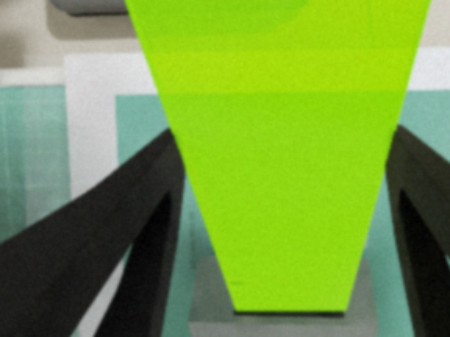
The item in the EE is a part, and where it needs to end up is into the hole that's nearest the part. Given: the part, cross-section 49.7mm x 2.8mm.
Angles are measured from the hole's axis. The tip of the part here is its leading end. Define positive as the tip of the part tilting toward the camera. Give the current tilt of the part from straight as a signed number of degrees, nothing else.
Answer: -13
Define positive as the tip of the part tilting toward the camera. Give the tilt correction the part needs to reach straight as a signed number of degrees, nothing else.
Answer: 13
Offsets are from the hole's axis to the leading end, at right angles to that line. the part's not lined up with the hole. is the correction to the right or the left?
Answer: to the left
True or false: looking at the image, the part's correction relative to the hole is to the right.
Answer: False
